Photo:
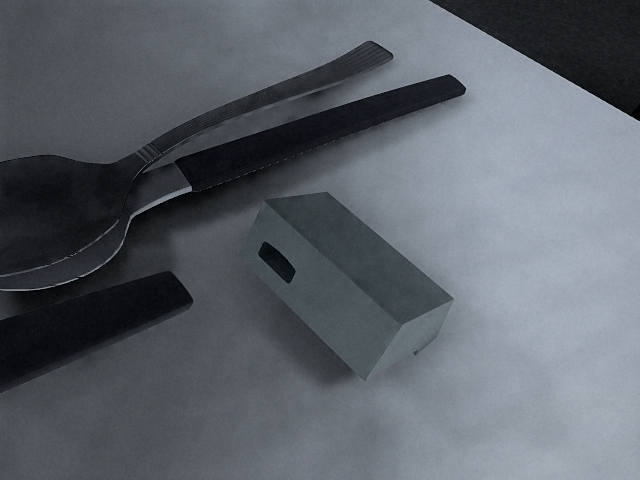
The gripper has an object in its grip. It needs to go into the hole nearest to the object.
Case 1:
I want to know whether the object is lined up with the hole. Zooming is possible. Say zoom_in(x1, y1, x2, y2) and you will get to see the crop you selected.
zoom_in(10, 110, 380, 480)
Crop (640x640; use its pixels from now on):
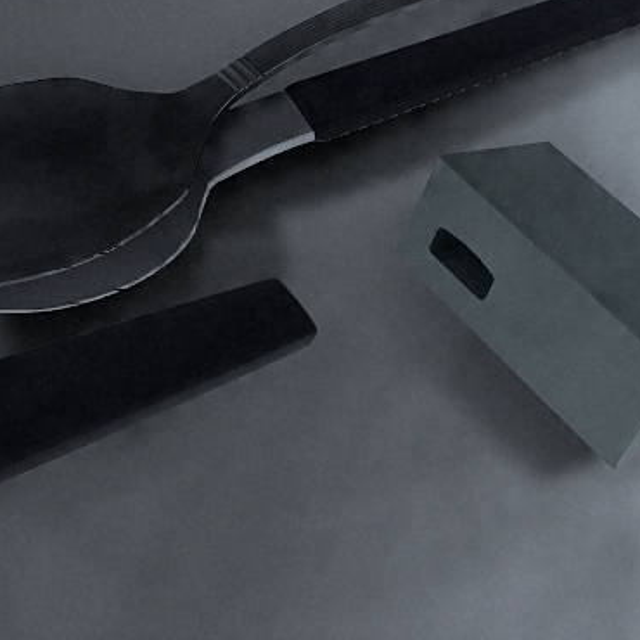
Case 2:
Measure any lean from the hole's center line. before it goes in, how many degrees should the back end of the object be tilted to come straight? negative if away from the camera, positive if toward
+8°
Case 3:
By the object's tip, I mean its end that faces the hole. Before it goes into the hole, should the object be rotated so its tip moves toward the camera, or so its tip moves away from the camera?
It should be rotated so its tip moves away from the camera.
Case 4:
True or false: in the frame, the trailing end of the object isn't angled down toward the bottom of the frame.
False
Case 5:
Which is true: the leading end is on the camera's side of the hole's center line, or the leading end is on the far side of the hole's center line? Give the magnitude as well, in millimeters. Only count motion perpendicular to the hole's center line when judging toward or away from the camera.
Far side, 4.5 mm
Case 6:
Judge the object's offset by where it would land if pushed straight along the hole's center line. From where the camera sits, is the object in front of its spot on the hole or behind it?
behind
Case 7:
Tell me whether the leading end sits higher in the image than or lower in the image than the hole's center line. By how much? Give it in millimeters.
Lower, 0.5 mm
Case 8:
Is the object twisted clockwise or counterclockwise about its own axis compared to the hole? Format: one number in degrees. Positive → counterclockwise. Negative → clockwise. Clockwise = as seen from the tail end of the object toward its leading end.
-5
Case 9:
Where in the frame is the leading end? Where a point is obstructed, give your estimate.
(300, 307)
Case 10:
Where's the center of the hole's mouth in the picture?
(461, 262)
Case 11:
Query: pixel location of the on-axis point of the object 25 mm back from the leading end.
(104, 377)
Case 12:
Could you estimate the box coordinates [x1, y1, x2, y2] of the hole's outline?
[430, 228, 493, 299]
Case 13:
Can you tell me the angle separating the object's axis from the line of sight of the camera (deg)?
59 deg
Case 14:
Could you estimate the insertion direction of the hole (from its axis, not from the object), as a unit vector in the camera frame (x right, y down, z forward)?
[0.60, -0.14, 0.79]
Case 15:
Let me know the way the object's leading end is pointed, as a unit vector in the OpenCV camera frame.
[0.68, -0.25, 0.69]
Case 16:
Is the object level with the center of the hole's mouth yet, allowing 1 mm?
No
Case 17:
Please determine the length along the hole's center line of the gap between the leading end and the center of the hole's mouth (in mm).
25.5 mm
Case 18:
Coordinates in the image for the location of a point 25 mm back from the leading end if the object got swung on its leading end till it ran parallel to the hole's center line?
(113, 355)
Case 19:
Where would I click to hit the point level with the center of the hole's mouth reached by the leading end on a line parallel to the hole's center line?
(439, 271)
